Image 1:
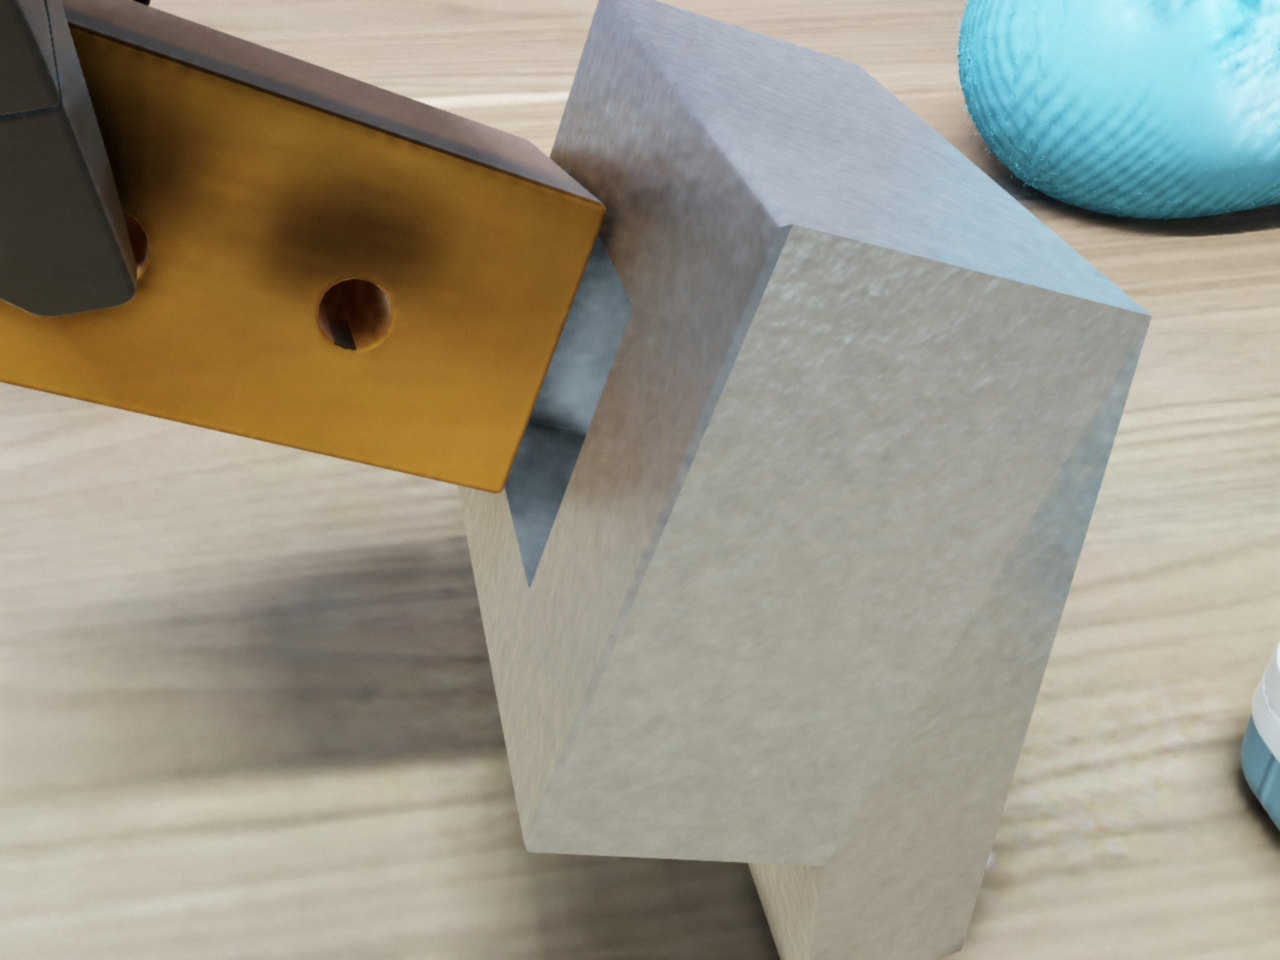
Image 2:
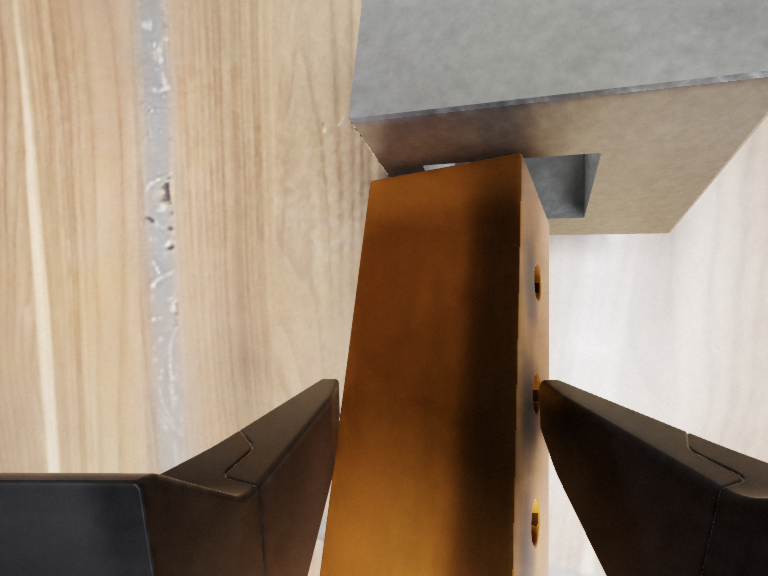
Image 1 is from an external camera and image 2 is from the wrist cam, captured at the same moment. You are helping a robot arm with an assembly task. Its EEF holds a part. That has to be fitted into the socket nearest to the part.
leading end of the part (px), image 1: [518, 307]
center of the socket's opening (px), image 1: [549, 371]
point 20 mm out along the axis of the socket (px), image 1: [397, 341]
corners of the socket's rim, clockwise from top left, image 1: [567, 168], [633, 307], [529, 590], [487, 417]
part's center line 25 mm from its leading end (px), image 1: [339, 255]
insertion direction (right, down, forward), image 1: [0.92, 0.15, 0.36]
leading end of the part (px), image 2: [464, 202]
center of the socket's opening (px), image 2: [511, 194]
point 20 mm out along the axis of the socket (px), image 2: [508, 262]
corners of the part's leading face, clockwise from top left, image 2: [369, 179], [521, 151], [549, 223], [426, 236]
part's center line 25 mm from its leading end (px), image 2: [459, 286]
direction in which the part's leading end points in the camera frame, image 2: [0.11, -0.95, 0.28]
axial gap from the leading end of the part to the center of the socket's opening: 2.9 mm
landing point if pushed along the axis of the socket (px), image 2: [464, 193]
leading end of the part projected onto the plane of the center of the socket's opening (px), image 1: [538, 311]
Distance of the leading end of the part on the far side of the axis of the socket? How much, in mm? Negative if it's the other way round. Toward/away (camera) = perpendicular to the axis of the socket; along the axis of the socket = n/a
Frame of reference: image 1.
10.4
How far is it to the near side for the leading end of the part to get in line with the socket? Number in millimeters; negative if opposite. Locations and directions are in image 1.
10.4
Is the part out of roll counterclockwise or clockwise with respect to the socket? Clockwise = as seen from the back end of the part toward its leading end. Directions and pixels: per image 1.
counterclockwise
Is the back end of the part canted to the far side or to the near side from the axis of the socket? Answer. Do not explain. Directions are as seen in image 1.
near side
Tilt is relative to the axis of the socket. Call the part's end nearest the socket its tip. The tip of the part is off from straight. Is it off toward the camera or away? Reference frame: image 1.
away
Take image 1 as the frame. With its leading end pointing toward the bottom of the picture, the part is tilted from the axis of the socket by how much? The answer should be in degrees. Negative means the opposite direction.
4
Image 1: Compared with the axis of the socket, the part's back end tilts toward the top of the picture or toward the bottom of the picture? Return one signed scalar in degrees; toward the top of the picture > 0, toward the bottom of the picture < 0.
4
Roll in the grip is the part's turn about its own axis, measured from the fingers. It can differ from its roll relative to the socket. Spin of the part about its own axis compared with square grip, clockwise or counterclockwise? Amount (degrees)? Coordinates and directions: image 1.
28 degrees counterclockwise
